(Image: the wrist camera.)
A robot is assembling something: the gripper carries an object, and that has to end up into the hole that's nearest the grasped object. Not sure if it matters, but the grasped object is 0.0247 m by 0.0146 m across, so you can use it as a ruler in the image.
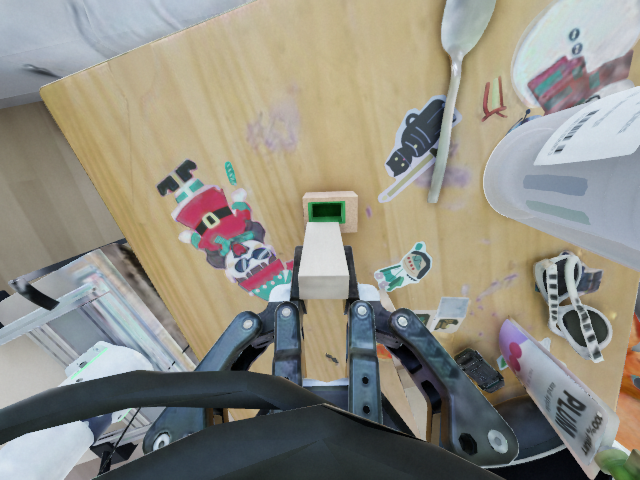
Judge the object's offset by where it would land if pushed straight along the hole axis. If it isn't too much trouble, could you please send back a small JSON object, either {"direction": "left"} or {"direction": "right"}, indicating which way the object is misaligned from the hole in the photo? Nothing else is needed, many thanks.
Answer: {"direction": "left"}
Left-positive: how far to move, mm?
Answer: -3.1 mm
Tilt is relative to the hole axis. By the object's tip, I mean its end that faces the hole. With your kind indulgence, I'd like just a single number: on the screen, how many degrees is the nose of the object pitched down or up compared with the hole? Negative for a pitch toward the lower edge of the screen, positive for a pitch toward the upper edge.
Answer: +5.5°
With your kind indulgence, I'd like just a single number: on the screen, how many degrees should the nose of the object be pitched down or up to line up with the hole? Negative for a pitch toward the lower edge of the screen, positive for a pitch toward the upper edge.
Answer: -5.5°
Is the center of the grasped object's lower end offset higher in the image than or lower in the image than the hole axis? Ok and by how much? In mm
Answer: Lower, 12.6 mm
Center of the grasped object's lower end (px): (322, 230)
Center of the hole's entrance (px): (326, 213)
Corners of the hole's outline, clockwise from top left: (310, 203), (342, 202), (342, 222), (311, 223)
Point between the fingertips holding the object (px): (323, 254)
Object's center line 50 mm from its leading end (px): (323, 261)
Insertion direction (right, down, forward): [0.02, -0.32, 0.95]
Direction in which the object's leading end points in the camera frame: [0.00, -0.41, 0.91]
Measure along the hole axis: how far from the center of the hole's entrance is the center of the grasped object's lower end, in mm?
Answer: Can't tell exactly when looking along the axis: roughly 0 to 19 mm. A side view would help.
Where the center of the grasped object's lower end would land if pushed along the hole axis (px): (322, 227)
